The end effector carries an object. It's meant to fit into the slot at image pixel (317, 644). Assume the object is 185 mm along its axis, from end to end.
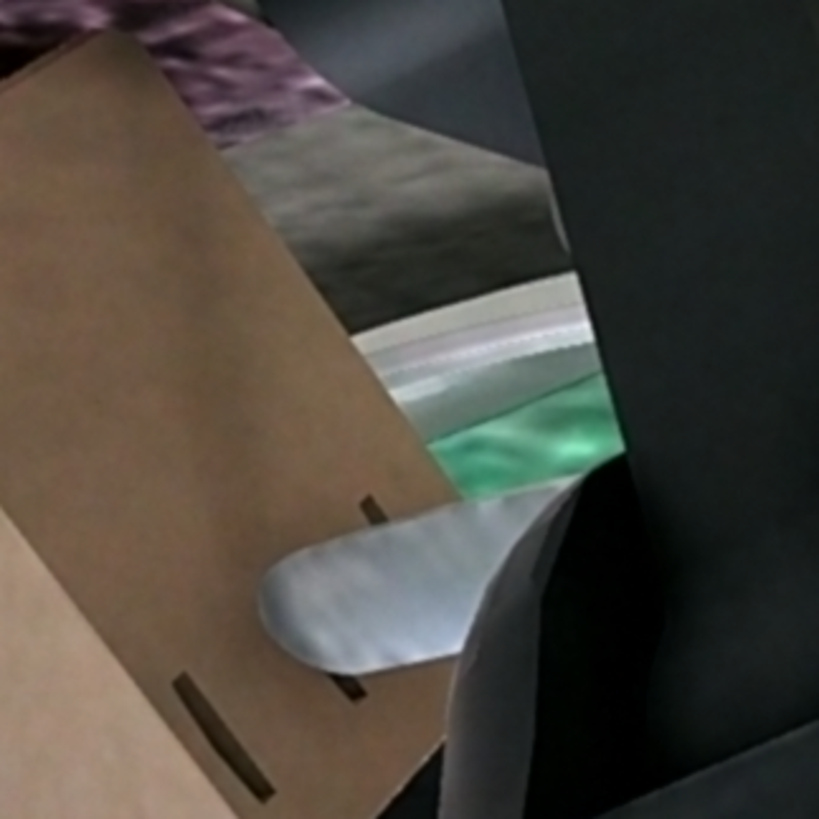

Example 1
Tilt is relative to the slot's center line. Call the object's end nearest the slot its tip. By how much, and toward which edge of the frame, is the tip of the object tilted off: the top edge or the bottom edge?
5° toward the top edge

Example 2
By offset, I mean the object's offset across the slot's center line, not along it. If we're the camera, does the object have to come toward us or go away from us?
away from us

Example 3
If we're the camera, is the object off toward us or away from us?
toward us

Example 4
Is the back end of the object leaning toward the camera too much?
Yes
